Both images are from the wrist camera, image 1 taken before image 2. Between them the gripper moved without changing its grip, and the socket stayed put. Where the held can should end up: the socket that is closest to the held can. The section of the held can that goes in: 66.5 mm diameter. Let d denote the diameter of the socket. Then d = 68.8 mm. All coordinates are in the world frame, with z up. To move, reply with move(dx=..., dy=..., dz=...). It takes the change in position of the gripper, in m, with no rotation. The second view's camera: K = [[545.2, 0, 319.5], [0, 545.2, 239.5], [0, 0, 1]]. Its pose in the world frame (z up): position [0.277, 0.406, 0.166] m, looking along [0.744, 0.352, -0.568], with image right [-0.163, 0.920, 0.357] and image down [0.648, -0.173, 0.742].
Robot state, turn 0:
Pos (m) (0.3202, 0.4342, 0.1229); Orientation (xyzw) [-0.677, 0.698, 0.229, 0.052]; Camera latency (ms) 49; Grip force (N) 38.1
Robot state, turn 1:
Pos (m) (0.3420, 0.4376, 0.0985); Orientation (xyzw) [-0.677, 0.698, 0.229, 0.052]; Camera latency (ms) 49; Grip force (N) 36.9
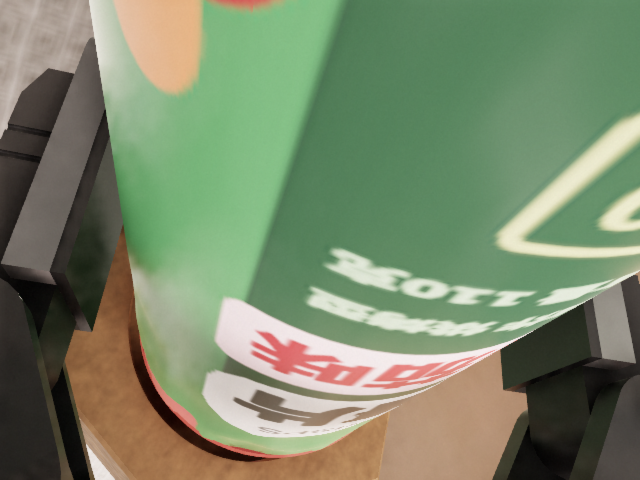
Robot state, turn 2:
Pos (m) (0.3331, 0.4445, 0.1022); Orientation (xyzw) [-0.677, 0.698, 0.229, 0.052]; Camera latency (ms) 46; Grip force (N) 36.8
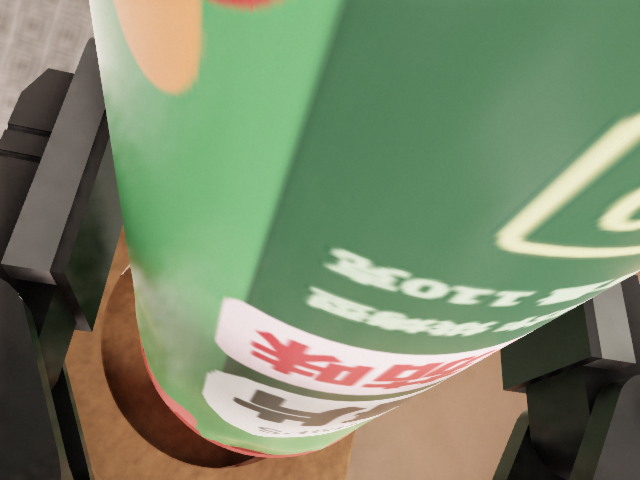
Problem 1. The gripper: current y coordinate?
0.4445 m

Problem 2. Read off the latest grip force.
36.8 N

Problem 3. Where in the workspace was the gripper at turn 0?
(0.3202, 0.4342, 0.1229)

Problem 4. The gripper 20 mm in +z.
move(dx=0.0000, dy=0.0000, dz=0.0200)
